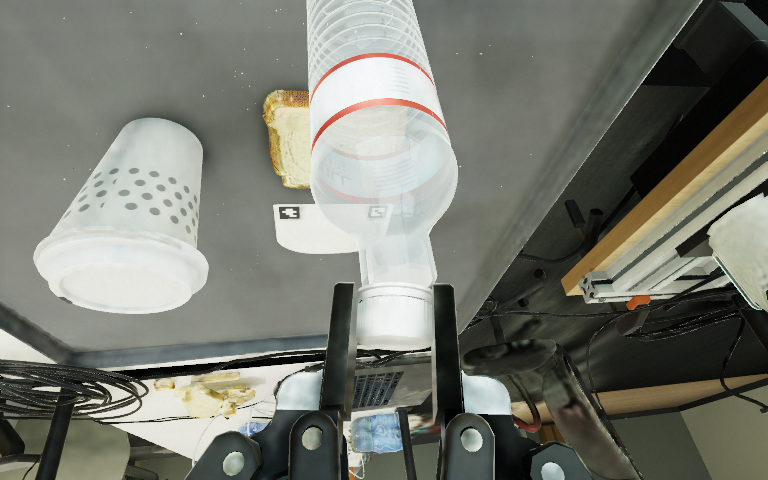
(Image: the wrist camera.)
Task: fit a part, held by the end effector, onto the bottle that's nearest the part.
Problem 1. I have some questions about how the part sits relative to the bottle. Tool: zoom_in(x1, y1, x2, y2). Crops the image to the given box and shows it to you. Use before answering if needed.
zoom_in(320, 240, 460, 380)
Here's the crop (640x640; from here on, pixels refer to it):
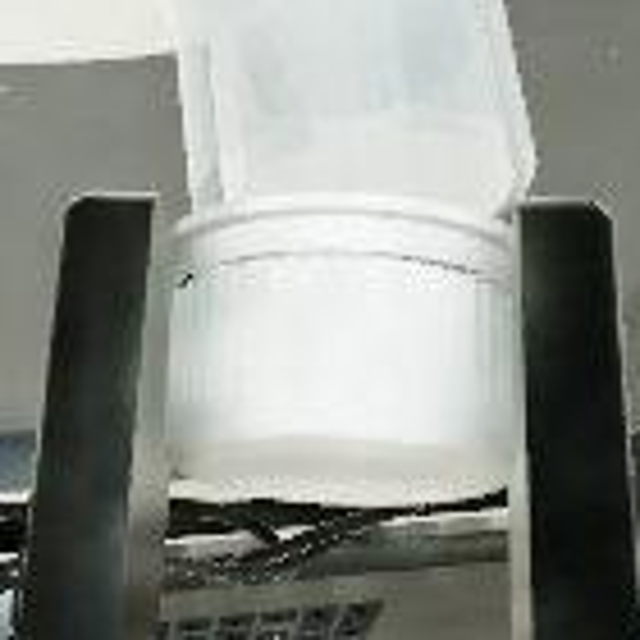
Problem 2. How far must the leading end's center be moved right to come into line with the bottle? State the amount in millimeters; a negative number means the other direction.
2.2
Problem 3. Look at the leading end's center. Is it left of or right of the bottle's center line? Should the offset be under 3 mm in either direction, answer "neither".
neither
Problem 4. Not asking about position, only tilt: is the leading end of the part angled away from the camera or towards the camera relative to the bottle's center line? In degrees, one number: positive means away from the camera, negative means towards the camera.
-6.5
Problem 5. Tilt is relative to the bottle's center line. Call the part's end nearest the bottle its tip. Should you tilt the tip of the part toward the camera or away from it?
away
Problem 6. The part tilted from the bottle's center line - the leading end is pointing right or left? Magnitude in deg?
Right, 10.4°
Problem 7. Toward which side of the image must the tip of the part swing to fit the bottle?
Left
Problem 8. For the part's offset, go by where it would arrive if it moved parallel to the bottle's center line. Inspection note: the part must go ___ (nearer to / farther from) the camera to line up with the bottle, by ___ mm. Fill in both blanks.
Farther from, 3.6 mm
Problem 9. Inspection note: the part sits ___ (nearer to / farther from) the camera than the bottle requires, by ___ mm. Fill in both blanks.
Nearer to, 3.6 mm
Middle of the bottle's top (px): [371, 201]
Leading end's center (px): [349, 248]
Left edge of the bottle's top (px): [227, 224]
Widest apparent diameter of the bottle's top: 290 px
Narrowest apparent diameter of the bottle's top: 128 px
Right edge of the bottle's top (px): [515, 178]
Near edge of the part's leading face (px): [333, 184]
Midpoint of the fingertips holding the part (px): [344, 254]
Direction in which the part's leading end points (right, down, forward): [0.05, -0.90, 0.43]
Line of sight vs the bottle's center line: 64.0°
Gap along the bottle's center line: 5.2 mm
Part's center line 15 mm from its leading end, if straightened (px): [379, 444]
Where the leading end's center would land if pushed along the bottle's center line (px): [339, 185]
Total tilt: 12.2°
